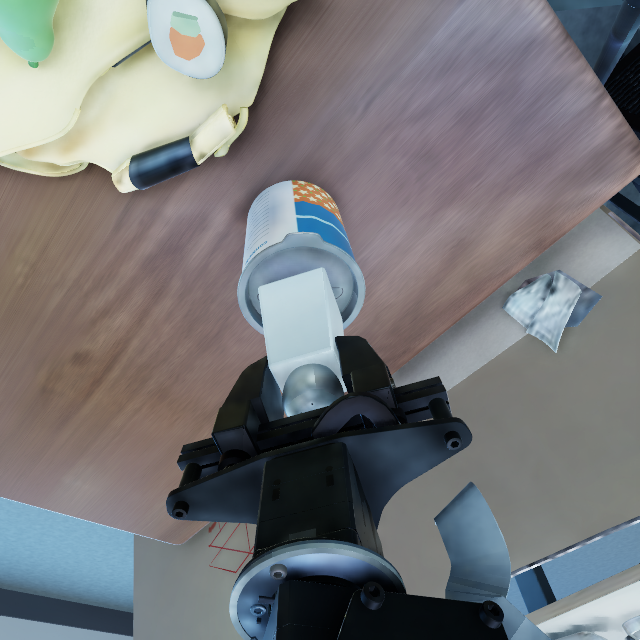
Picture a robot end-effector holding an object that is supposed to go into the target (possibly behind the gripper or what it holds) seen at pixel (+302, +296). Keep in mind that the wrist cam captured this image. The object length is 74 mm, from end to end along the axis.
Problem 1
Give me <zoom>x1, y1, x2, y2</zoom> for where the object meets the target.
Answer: <zoom>220, 210, 470, 460</zoom>
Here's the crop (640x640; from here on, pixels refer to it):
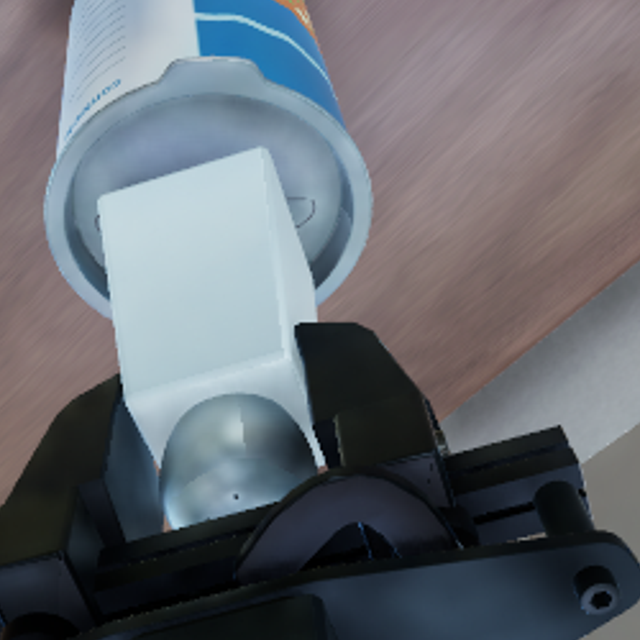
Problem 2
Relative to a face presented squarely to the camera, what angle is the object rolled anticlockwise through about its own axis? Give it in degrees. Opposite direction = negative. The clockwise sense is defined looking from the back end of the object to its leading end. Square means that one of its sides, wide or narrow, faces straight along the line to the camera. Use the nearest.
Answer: +12
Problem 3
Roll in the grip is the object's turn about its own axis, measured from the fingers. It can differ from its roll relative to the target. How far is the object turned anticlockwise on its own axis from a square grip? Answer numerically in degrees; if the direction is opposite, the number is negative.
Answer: 0
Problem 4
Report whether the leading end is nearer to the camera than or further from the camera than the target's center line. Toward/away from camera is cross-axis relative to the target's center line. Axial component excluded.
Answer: Further
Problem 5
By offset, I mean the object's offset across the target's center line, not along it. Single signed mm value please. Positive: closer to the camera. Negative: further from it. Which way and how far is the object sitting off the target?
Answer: -2.6
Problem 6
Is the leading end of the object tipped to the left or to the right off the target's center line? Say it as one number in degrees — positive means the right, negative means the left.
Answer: -1
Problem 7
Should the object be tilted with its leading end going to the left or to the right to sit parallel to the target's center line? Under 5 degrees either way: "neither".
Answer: neither
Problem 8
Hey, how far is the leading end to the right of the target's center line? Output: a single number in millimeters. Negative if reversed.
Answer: -0.6
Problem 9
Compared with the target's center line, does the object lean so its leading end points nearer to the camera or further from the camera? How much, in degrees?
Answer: 0 degrees
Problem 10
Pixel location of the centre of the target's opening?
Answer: (210, 222)
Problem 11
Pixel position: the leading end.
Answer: (208, 239)
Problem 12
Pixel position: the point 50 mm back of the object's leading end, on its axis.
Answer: (230, 414)
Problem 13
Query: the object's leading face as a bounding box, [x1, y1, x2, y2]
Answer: [95, 141, 313, 326]
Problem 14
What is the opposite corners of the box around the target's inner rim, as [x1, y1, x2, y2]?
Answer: [65, 96, 352, 330]
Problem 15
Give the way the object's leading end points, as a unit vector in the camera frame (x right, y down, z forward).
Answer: [-0.10, -0.62, 0.78]
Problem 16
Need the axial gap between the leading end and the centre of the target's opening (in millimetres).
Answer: 2.1 mm
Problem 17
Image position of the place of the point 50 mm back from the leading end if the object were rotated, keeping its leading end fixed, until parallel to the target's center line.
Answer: (224, 414)
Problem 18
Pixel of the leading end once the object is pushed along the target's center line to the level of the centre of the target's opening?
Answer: (208, 232)
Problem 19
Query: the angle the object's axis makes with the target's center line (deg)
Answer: 1 degree
